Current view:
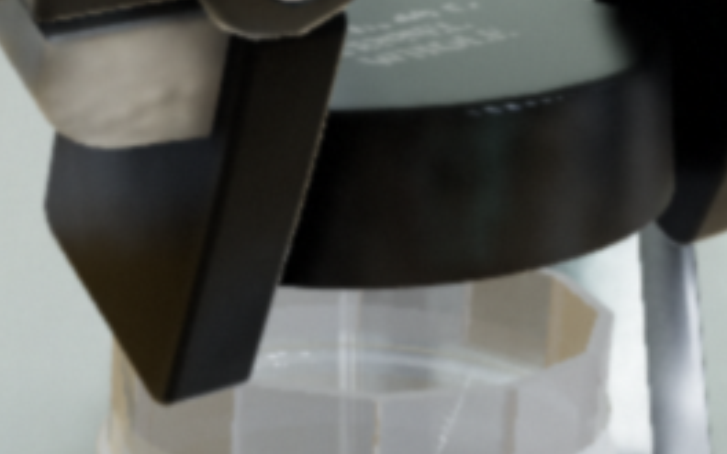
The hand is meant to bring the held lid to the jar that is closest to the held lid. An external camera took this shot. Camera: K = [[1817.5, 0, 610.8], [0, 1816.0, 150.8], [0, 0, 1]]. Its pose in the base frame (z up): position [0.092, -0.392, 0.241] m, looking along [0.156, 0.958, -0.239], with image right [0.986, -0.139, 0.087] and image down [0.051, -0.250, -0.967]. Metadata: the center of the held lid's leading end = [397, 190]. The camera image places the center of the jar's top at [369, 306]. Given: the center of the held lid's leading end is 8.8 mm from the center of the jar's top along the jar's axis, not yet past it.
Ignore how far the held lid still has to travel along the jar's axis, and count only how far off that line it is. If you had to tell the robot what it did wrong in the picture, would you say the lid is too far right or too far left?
I'd say it's too far right.

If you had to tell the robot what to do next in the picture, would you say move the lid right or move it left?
I'd say move it left.
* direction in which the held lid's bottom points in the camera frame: [0.01, 0.96, 0.29]
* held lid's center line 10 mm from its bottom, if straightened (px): [404, 76]
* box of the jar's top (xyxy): [117, 233, 611, 398]

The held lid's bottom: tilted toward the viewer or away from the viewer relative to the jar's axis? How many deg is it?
away, 2°

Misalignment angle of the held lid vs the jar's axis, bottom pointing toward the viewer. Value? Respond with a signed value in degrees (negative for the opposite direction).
-2

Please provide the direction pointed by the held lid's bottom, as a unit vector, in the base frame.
[0.11, 0.04, -0.99]
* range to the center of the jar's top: 15.4 cm

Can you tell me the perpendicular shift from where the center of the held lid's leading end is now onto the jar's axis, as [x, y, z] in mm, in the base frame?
[-1.9, -4.8, 0.0]

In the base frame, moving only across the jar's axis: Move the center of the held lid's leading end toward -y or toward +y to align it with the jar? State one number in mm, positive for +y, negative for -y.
-4.8
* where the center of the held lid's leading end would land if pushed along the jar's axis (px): [391, 288]

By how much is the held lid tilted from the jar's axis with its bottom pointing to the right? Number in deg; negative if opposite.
6
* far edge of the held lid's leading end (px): [399, 116]
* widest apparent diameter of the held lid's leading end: 559 px
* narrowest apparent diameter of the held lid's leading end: 173 px

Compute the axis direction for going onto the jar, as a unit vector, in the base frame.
[0.00, 0.00, -1.00]

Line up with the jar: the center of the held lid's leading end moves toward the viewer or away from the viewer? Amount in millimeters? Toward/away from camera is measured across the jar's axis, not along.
toward, 4.9 mm

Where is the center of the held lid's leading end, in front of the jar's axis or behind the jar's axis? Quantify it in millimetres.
behind, 4.9 mm
